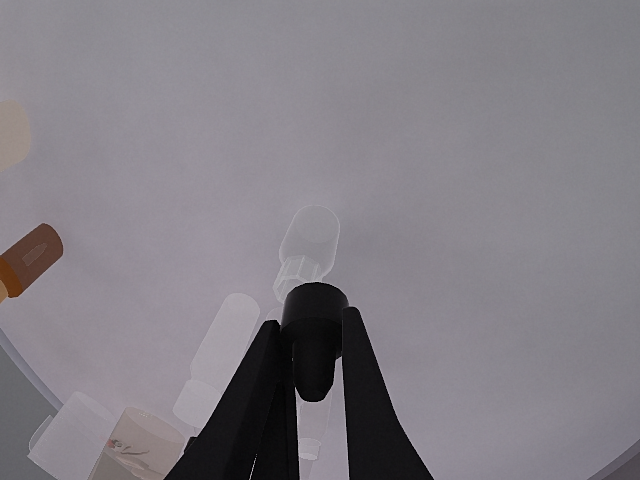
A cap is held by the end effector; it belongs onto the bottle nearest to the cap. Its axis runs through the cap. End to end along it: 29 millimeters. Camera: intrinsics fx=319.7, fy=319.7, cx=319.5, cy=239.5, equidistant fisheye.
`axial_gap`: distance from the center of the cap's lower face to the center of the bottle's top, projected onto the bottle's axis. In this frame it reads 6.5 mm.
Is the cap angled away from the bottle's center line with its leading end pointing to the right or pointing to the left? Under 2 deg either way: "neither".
Left
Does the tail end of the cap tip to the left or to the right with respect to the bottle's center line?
Right
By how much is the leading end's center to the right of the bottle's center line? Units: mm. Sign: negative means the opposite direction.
7
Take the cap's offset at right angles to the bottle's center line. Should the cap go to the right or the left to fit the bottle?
It should go to the left.
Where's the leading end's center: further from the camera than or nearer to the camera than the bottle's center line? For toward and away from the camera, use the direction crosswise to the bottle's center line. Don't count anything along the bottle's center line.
Nearer
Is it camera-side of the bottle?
Yes.
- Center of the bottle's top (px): [294, 292]
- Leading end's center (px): [316, 306]
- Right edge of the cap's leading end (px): [348, 312]
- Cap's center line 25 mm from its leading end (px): [311, 381]
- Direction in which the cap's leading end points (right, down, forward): [0.04, -0.53, 0.85]
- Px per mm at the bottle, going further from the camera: 2.4
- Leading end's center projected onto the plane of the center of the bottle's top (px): [319, 291]
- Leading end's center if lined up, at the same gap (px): [290, 307]
